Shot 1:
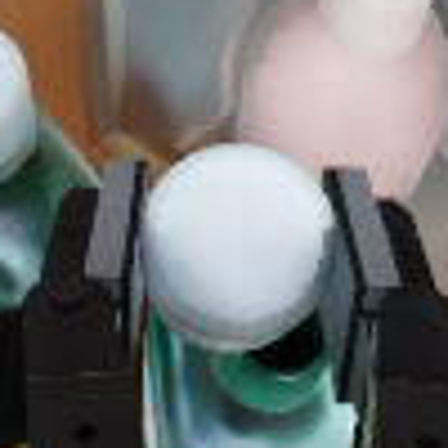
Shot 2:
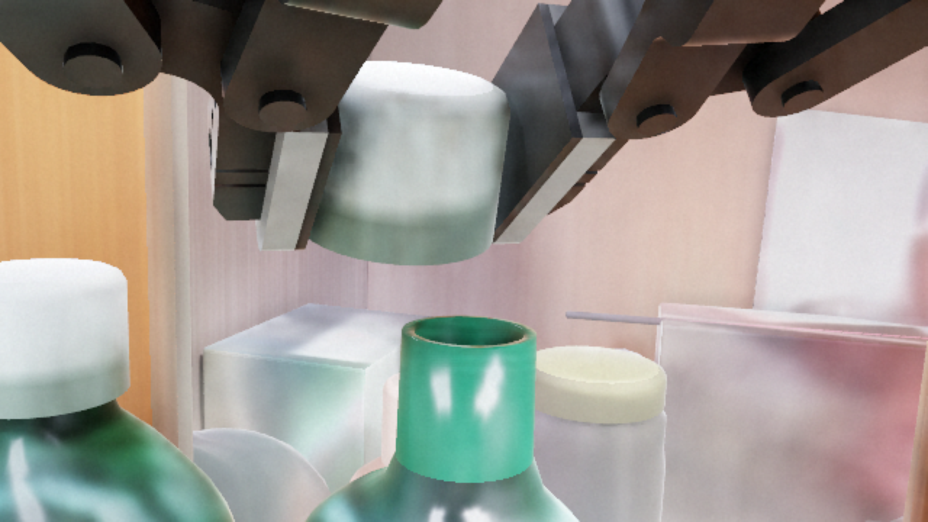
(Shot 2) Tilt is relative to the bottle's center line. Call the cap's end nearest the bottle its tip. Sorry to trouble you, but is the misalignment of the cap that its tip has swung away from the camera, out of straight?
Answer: Yes
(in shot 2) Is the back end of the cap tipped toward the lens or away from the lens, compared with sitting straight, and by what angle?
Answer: Toward the lens, 13°
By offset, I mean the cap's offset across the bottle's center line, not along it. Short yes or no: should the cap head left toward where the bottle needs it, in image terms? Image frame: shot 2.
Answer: No
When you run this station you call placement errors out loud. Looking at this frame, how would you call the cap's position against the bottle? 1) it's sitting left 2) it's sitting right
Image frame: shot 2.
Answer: 1
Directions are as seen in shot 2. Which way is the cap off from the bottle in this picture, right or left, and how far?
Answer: Left, 12.2 mm
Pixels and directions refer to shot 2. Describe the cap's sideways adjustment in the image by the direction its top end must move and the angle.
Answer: Left, 4°
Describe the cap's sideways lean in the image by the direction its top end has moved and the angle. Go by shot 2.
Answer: Right, 4°
